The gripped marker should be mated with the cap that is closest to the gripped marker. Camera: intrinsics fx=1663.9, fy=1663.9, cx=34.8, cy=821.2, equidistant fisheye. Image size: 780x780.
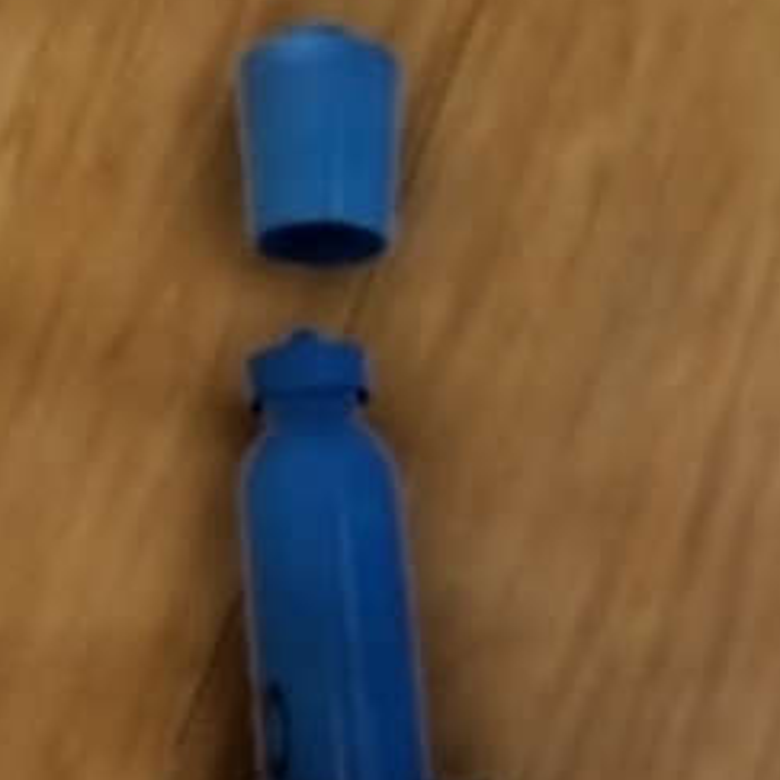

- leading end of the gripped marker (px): [302, 327]
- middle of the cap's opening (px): [321, 244]
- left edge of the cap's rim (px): [255, 243]
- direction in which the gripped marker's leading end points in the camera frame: [-0.07, -1.00, 0.02]
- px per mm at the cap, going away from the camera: 3.1
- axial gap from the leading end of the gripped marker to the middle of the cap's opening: 10 mm
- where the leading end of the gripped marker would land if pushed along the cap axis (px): [302, 243]
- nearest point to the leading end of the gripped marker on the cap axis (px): [322, 328]
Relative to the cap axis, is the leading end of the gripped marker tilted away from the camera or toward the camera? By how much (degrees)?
0°
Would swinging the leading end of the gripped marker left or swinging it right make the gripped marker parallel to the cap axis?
right
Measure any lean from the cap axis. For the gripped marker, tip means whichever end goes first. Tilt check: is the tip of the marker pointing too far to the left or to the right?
left
